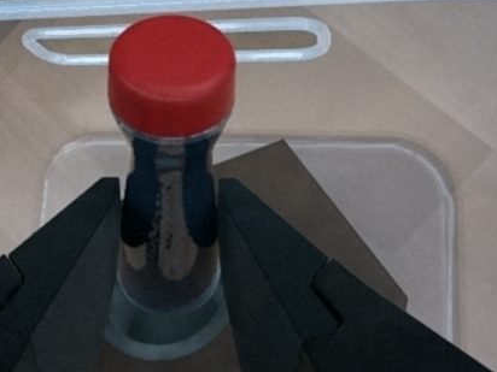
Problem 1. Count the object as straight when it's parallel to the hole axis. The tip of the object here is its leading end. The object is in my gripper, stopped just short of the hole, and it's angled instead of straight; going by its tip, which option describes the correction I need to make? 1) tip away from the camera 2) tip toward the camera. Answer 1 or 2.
2

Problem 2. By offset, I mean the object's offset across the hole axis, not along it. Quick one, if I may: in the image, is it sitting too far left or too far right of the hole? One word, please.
right

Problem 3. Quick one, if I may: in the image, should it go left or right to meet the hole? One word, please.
left

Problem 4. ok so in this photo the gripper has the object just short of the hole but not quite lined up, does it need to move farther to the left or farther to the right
farther to the left

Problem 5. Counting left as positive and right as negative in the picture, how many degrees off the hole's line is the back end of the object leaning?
-8°

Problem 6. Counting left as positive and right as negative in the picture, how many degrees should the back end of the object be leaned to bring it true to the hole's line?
8°

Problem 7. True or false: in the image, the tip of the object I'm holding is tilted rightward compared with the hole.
False
